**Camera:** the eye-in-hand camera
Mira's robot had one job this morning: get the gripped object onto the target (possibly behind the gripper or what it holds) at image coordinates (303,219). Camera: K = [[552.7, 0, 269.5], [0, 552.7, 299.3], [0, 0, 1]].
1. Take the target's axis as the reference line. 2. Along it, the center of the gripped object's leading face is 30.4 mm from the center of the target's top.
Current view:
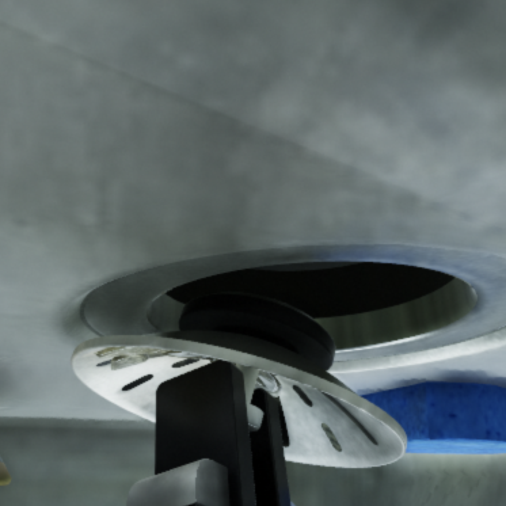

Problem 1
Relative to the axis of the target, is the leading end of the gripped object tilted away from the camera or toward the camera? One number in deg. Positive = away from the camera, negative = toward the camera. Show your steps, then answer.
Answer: Leading end at (260, 323)
10 mm back along its center line: (251, 357)
If it were straight, that would be at (261, 360)
The difference has a component of 1.3 px toward the camera
At about 0.77 px/mm, that's 1.3 / 0.77 = 1.7 mm
Its tail end leans asin(1.7 / 10) = 10° that way, so its leading end points away from the camera
Answer: 10
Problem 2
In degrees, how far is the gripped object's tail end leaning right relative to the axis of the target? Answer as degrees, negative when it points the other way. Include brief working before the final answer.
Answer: Leading end at (260, 323)
10 mm back along its center line: (251, 357)
If it were straight, that would be at (261, 360)
The difference has a component of 9.9 px left
At about 3.82 px/mm, that's 9.9 / 3.82 = 2.6 mm
Its tail end leans asin(2.6 / 10) = 15° that way, so its leading end points right
Answer: -15
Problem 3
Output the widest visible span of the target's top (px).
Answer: 301 px
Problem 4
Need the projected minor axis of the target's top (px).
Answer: 133 px
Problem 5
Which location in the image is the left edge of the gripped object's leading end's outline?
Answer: (193, 309)
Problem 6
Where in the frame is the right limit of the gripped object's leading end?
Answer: (330, 337)
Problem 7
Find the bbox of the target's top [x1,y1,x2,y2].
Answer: [155, 135, 455, 270]
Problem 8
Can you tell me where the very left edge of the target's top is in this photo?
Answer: (158, 226)
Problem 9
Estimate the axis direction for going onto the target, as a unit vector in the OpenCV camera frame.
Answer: [-0.03, -0.95, 0.30]
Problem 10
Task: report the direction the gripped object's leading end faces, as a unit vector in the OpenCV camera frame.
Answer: [0.24, -0.87, 0.43]
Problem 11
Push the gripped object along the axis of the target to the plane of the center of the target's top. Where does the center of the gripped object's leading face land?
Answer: (258, 219)
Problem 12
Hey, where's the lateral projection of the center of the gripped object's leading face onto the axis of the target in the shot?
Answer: (309, 322)
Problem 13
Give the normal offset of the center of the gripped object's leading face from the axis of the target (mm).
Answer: 13.1 mm
